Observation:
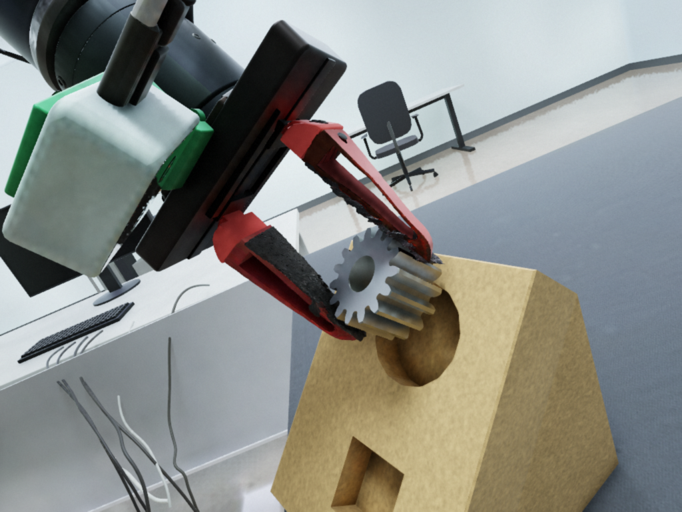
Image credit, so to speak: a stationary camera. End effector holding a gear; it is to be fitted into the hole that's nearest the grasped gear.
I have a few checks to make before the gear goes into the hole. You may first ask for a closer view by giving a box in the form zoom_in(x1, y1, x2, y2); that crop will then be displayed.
zoom_in(260, 130, 560, 430)
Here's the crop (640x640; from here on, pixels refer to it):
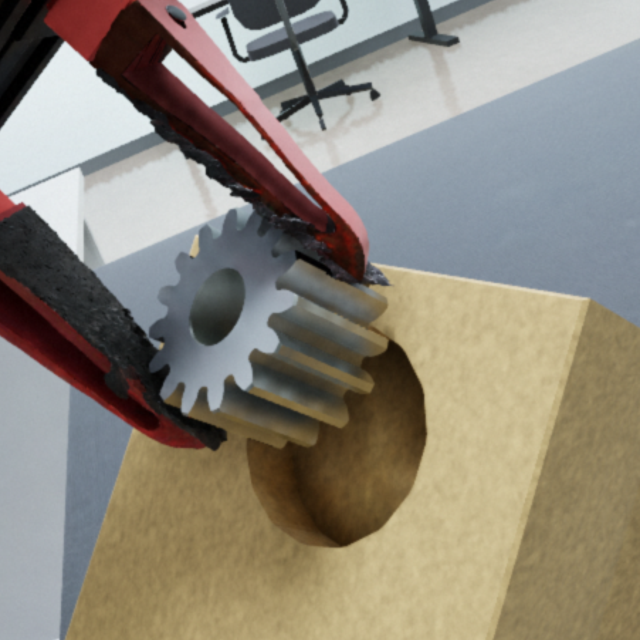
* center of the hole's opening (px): [328, 430]
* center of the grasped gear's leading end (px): [307, 347]
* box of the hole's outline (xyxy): [246, 322, 426, 547]
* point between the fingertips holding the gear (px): [290, 356]
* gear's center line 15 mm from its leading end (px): [254, 324]
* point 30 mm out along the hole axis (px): [222, 400]
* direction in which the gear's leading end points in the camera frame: [0.77, 0.35, 0.54]
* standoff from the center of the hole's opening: 0.4 cm
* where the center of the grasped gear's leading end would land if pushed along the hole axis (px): [318, 351]

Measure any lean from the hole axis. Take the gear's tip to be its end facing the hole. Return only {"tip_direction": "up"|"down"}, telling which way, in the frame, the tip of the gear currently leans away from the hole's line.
{"tip_direction": "down"}

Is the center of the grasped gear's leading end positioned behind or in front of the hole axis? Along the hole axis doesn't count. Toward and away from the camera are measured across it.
behind

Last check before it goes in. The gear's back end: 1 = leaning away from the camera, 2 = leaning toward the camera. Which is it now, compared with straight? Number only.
1

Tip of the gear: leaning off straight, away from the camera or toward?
Toward
